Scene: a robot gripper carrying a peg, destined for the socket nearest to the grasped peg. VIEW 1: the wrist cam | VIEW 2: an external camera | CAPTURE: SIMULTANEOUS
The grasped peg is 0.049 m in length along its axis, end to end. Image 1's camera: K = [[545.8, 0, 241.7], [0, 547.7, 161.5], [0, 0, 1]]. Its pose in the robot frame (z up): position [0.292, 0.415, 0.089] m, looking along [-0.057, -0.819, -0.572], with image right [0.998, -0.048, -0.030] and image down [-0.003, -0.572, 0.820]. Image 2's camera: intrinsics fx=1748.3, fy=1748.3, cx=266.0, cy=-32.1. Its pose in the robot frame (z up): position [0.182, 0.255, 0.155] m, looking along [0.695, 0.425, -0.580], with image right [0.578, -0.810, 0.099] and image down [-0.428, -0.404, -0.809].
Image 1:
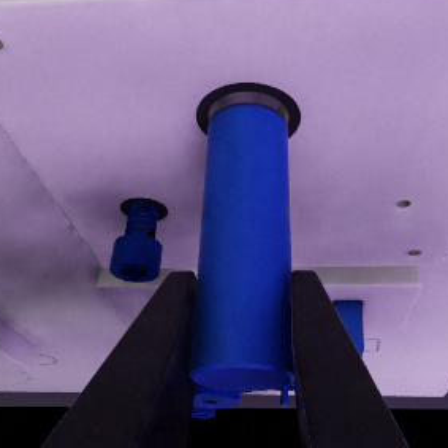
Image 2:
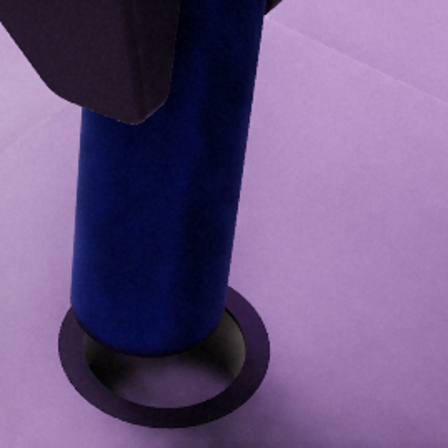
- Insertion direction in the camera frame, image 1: [0.03, -0.82, 0.57]
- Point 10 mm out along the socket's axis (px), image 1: (247, 157)
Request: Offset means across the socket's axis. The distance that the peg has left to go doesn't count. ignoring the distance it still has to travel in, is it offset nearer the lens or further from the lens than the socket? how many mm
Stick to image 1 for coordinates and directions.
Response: nearer the lens, 2.8 mm
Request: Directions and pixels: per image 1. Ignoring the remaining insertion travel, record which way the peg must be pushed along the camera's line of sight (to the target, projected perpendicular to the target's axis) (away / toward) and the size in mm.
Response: Away, 2.8 mm
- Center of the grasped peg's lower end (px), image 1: (247, 126)
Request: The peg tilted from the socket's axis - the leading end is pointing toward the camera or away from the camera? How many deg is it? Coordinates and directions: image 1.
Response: 0°
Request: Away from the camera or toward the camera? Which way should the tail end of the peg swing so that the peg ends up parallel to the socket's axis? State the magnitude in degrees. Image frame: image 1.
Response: 0°
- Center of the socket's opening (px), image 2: (164, 343)
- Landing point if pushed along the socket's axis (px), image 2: (145, 330)
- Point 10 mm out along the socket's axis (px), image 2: (171, 276)
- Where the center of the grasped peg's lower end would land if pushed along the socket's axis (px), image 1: (248, 110)
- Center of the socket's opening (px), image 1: (248, 118)
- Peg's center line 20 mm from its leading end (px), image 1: (245, 212)
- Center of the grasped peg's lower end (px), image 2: (147, 302)
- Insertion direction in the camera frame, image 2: [-0.10, 0.81, 0.58]
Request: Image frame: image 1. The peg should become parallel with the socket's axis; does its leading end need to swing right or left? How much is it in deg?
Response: 0°
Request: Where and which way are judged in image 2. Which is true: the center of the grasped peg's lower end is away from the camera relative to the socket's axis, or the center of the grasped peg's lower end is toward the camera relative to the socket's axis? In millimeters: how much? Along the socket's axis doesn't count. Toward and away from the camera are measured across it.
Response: 1.7 mm away
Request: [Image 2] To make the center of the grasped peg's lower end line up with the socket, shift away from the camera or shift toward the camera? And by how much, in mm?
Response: 1.7 mm toward
